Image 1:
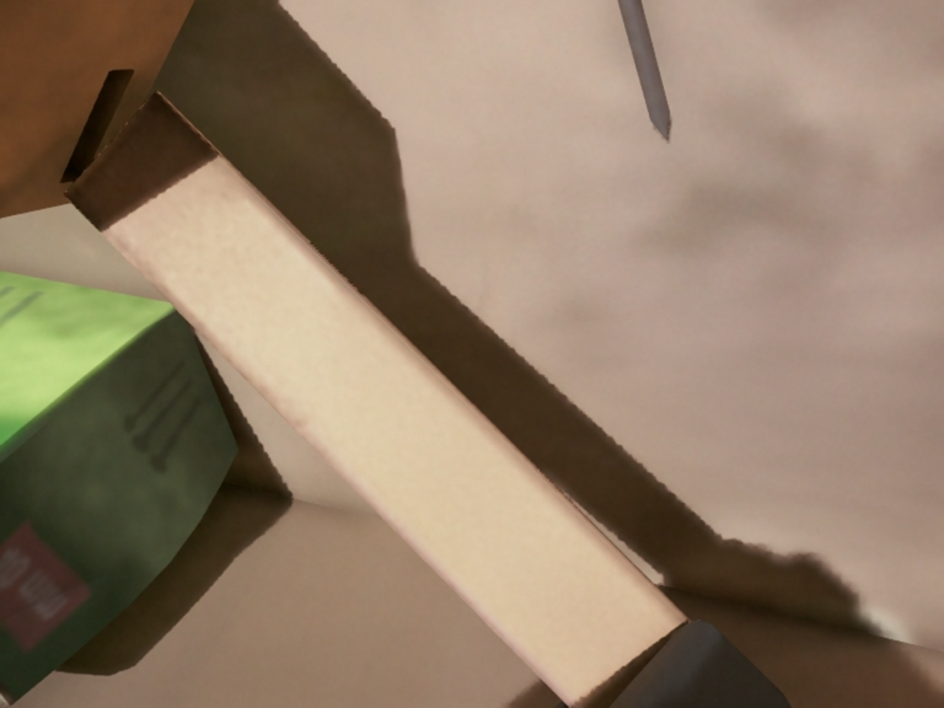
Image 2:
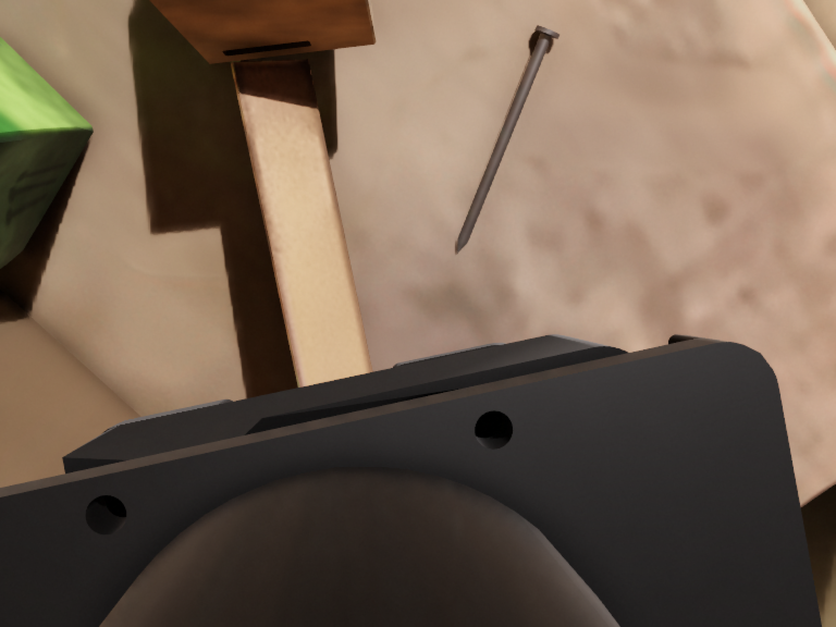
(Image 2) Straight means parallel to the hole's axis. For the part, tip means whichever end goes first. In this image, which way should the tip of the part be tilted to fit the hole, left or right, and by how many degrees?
Right, 4.9 degrees

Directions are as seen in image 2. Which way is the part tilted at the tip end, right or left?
Left

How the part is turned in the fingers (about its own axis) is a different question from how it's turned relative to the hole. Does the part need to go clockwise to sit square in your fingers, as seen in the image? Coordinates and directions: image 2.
No

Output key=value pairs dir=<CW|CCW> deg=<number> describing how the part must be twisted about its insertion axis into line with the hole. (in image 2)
dir=CCW deg=28.8

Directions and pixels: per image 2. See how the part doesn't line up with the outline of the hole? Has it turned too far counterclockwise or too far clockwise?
clockwise

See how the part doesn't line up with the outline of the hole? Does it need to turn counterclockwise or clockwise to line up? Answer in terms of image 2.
counterclockwise
